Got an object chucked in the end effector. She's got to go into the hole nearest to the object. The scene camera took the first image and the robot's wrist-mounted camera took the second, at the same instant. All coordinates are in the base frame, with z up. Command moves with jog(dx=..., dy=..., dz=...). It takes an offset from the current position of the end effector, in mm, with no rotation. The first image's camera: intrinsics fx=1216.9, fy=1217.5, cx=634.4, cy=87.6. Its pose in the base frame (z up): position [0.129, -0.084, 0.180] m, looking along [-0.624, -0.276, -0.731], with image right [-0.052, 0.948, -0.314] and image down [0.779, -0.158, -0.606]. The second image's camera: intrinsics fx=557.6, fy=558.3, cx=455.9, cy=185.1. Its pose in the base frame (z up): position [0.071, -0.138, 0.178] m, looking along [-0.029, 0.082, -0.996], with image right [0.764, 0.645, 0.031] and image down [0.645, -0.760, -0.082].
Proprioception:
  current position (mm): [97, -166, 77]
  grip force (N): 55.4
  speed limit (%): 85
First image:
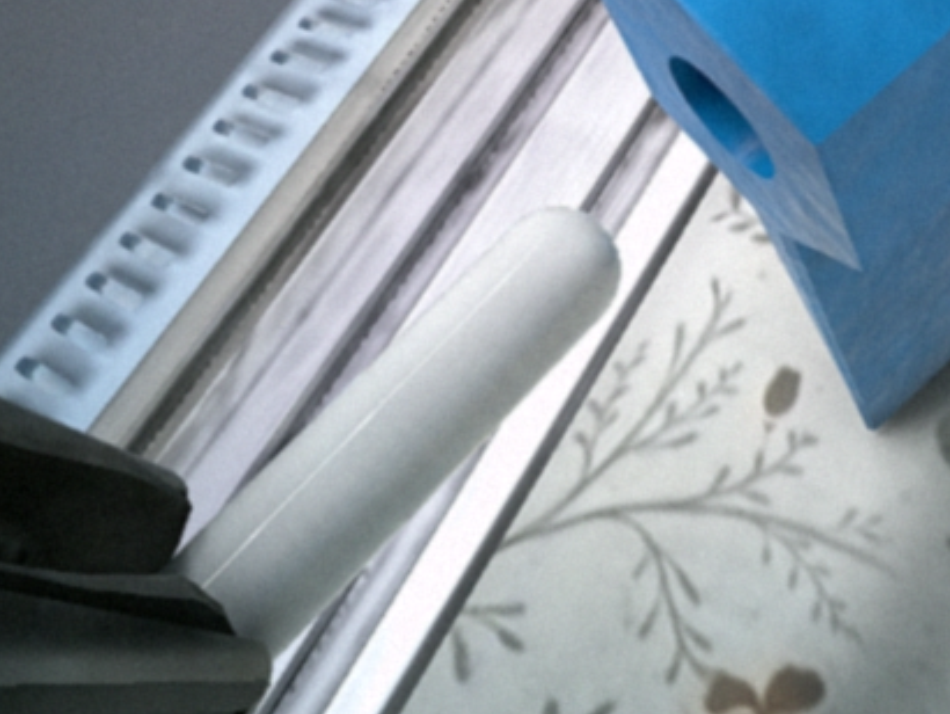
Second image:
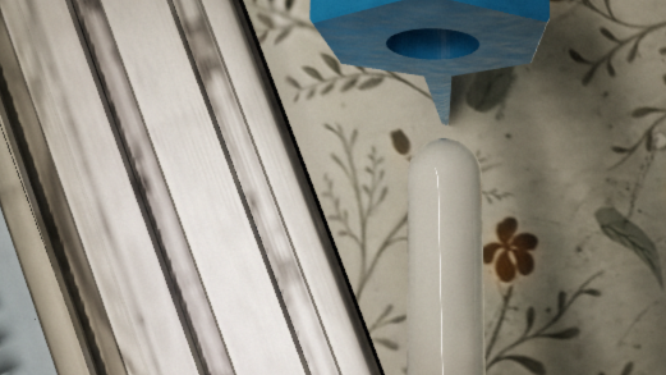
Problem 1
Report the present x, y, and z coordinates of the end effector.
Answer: [97, -166, 77]
